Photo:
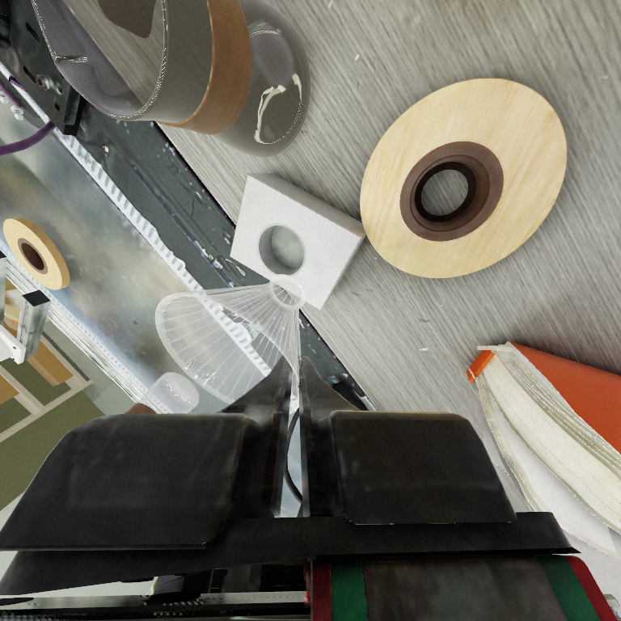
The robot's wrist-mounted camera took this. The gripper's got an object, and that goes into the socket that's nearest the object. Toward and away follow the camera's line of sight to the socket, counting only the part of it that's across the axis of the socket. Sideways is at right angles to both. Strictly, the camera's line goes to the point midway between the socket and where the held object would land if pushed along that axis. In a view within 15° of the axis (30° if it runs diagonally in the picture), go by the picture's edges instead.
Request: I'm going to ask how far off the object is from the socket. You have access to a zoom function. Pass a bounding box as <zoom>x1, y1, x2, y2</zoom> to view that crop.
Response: <zoom>160, 140, 410, 390</zoom>
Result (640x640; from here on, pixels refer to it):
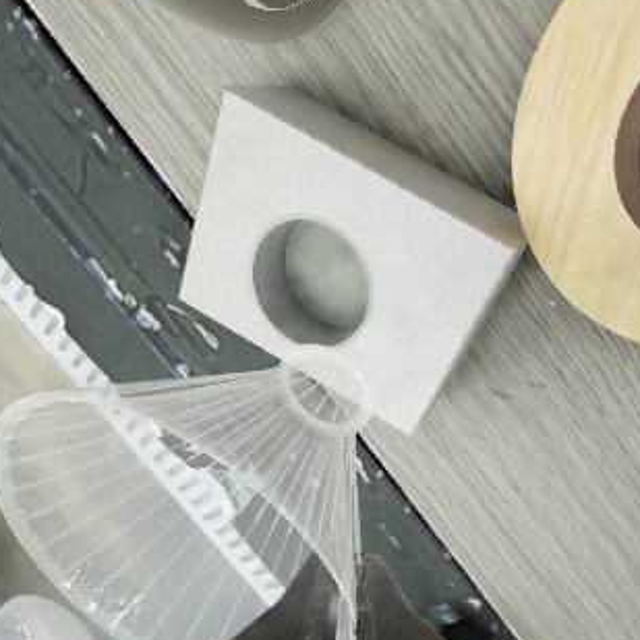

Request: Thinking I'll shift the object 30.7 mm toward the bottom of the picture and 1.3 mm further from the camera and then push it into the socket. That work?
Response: No. That move goes the wrong way. Tilt the object's back end 6° toward the top of the picture and 6° nearer to the camera, pivoting on its leading end. Move the object 30.7 mm toward the top of the picture and 1.3 mm further from the camera. Then guide it straight in.

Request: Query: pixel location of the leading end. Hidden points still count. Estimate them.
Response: [326, 389]

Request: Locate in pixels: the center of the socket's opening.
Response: [308, 286]

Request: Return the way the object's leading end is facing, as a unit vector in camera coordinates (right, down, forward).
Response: [0.37, -0.58, 0.73]

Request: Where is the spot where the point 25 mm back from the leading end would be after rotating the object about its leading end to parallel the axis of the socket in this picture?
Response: [288, 424]

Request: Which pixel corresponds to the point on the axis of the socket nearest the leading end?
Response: [264, 312]

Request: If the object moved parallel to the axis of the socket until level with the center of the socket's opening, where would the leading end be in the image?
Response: [362, 355]
